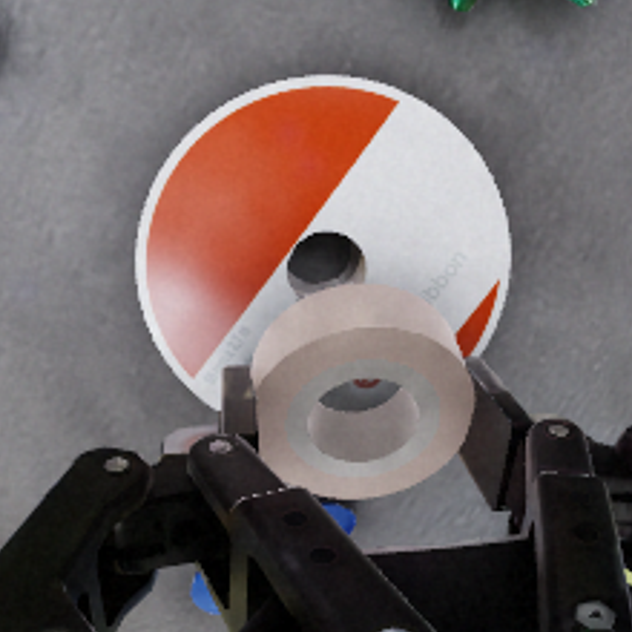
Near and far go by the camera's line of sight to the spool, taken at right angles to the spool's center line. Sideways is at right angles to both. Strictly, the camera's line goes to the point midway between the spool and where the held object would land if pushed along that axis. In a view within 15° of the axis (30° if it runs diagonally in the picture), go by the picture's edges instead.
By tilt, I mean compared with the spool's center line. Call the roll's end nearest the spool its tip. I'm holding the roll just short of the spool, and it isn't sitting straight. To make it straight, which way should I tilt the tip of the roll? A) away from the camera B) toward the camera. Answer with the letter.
A

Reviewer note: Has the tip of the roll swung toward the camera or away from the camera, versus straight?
The tip has swung 14° toward the camera.

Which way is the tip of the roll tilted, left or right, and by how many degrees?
Right, 5 degrees

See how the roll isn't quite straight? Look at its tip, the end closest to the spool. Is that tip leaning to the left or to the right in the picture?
Right

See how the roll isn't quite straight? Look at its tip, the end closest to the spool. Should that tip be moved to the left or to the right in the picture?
Left

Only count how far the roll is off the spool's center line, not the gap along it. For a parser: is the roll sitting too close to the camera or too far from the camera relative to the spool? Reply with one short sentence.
It is too far from the camera.
